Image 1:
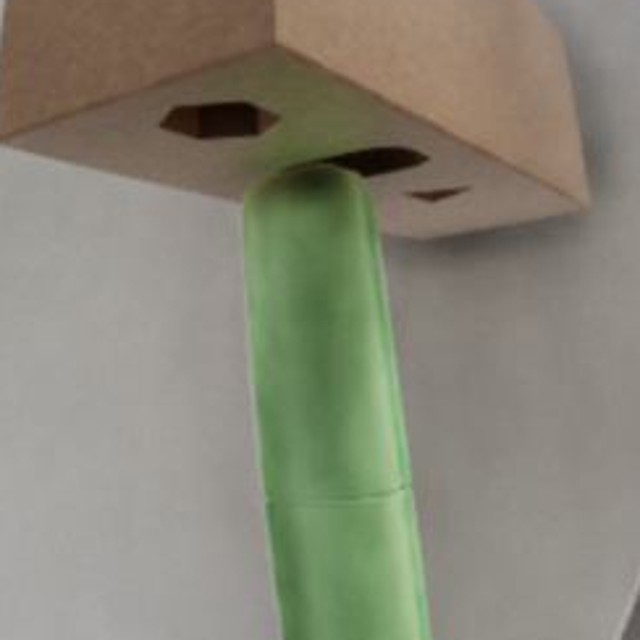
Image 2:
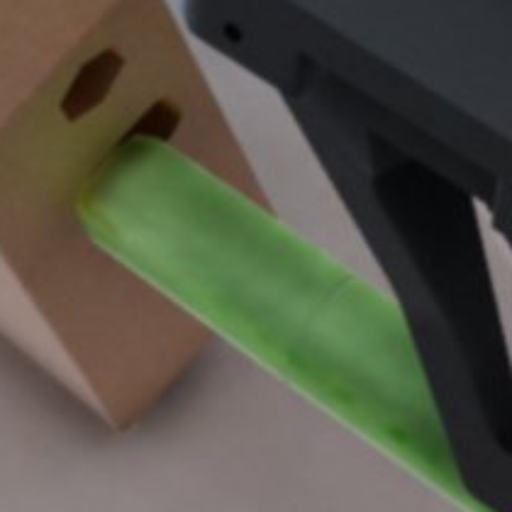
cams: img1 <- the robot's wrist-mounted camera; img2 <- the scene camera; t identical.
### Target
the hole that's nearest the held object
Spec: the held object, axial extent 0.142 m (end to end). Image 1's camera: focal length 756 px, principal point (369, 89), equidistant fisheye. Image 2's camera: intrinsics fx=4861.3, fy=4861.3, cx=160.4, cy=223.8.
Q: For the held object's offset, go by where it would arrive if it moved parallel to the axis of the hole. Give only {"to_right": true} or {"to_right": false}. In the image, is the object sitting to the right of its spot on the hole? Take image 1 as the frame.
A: {"to_right": false}
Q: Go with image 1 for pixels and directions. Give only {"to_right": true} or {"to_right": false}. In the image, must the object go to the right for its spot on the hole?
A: {"to_right": true}
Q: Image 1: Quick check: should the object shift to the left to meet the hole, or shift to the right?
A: It should shift to the right.
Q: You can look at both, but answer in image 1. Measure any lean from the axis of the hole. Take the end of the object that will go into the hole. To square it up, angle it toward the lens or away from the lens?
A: Toward the lens
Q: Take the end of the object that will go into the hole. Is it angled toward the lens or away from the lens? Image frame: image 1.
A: Away from the lens
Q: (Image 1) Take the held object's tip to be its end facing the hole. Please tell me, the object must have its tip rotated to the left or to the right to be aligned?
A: To the right.
